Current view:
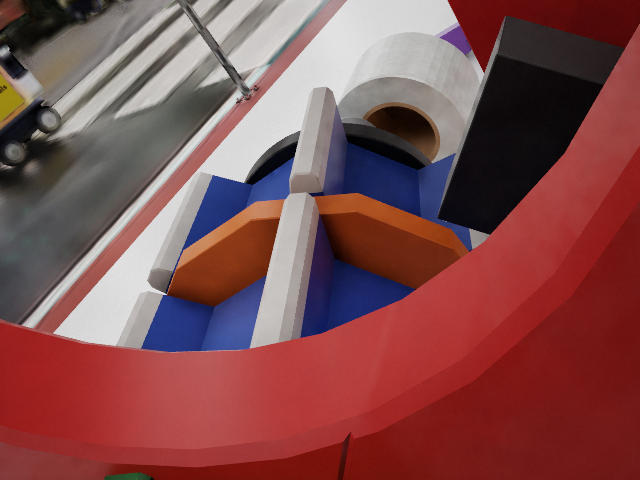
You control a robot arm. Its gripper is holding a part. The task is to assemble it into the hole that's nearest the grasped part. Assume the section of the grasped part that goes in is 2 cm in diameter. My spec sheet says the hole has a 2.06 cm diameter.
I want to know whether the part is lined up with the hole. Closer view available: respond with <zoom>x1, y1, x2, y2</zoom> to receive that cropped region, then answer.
<zoom>220, 30, 480, 290</zoom>
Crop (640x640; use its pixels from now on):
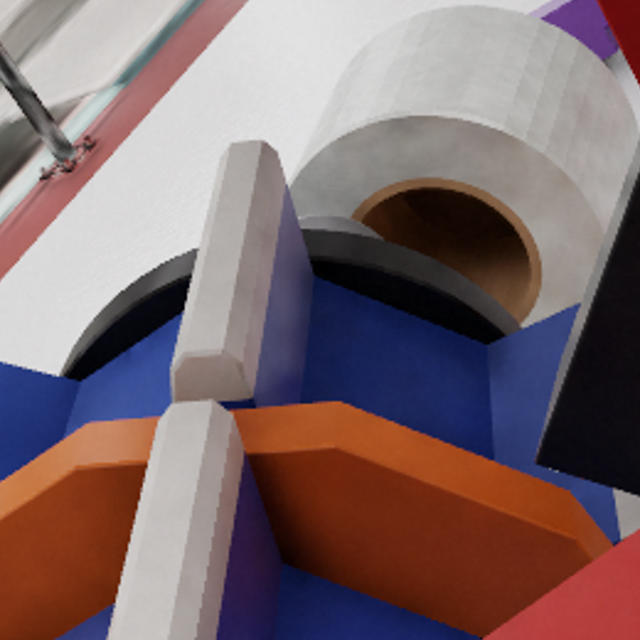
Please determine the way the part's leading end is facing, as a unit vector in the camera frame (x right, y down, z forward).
[0.08, -0.55, 0.83]
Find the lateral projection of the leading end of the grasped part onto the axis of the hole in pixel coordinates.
(432, 286)
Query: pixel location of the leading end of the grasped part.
(324, 283)
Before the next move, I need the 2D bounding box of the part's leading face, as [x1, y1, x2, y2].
[244, 209, 404, 354]
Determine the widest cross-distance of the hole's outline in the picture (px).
183
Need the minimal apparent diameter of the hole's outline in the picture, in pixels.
150
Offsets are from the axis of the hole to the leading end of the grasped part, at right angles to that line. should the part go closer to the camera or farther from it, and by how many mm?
closer to the camera, 5.0 mm
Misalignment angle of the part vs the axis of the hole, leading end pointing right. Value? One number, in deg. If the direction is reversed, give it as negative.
-8
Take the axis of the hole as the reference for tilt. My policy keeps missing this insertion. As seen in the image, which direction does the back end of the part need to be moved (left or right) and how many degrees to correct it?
Left, 8 degrees
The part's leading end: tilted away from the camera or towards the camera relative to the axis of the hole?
away
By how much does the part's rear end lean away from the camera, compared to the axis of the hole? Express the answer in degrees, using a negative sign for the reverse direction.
-12
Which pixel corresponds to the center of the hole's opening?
(439, 267)
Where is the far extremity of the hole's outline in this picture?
(411, 334)
